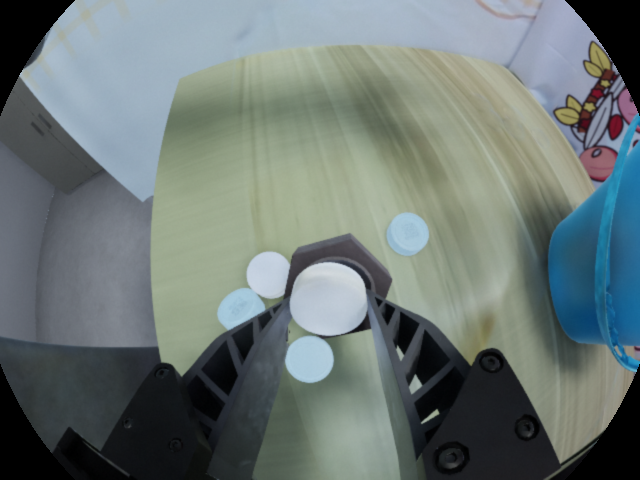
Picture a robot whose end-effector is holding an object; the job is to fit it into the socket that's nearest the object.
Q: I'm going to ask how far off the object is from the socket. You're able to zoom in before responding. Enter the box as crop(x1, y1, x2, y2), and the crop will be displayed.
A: crop(240, 210, 380, 350)
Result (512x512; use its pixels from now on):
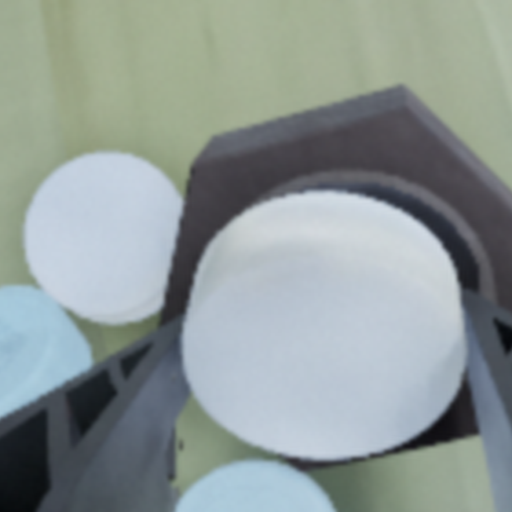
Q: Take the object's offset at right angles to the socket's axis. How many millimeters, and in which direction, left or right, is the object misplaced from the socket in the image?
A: 3 mm, left
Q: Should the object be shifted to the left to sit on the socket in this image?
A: No
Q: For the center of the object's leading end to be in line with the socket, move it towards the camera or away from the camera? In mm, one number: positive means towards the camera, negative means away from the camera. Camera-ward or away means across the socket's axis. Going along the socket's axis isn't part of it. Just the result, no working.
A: -3
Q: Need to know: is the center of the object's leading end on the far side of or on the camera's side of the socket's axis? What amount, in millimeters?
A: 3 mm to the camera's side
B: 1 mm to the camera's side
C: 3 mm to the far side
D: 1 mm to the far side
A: A
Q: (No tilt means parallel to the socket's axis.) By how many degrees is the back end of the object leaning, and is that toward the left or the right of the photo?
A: 3°, toward the right.
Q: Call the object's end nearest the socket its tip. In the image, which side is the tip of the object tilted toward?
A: Left
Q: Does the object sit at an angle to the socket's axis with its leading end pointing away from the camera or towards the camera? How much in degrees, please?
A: Towards, 14 degrees
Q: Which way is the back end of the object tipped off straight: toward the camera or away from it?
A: The back end is tipped away from the camera.
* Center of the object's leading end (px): (325, 302)
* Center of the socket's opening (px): (349, 310)
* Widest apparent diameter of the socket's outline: 269 px
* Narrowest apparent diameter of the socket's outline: 240 px
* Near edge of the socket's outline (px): (365, 182)
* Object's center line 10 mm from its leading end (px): (323, 357)
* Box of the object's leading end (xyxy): [194, 190, 457, 394]
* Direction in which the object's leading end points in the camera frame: [0.06, -0.45, 0.89]
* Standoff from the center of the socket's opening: 5 mm
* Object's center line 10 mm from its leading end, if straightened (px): (320, 339)
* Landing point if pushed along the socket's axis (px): (328, 285)
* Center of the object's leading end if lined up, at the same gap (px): (347, 327)
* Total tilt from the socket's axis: 14 degrees
